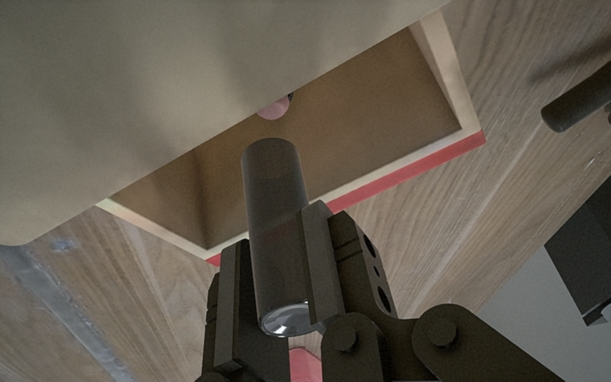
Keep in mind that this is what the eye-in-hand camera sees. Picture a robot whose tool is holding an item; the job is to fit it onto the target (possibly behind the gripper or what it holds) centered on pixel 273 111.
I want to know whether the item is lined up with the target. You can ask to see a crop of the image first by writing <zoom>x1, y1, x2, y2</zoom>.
<zoom>190, 70, 370, 250</zoom>
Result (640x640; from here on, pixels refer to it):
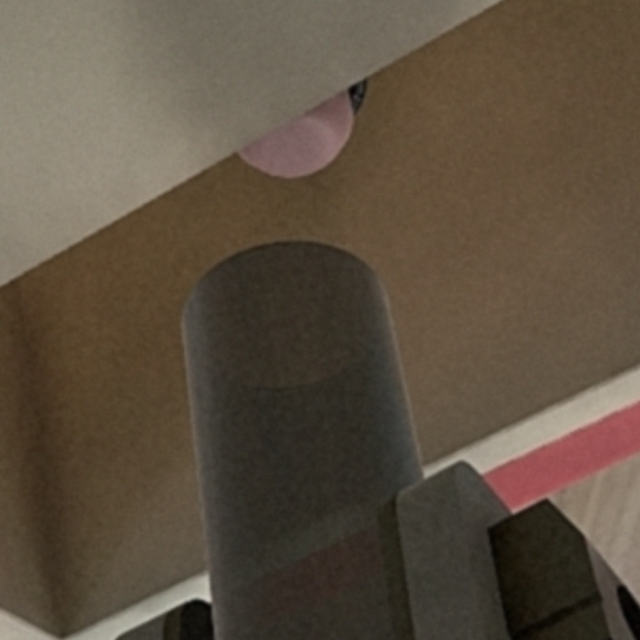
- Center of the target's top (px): [296, 148]
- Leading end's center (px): [286, 318]
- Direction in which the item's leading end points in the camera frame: [-0.16, -0.74, 0.66]
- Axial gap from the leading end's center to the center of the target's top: 0.0137 m
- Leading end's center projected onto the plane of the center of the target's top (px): [262, 206]
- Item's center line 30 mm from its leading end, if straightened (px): [346, 606]
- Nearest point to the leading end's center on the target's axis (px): [323, 261]

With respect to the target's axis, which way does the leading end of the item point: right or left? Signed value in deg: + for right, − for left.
2

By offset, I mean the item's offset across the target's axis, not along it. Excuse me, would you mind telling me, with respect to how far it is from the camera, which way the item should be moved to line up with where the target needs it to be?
Nearer the camera

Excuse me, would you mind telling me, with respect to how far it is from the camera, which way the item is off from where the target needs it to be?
Too far from the camera

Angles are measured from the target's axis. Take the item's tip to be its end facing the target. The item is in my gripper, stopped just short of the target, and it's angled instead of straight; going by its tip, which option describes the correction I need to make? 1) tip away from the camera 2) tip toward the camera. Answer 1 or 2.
2

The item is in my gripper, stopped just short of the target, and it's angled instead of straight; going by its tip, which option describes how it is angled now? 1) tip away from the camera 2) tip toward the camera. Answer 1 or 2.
1
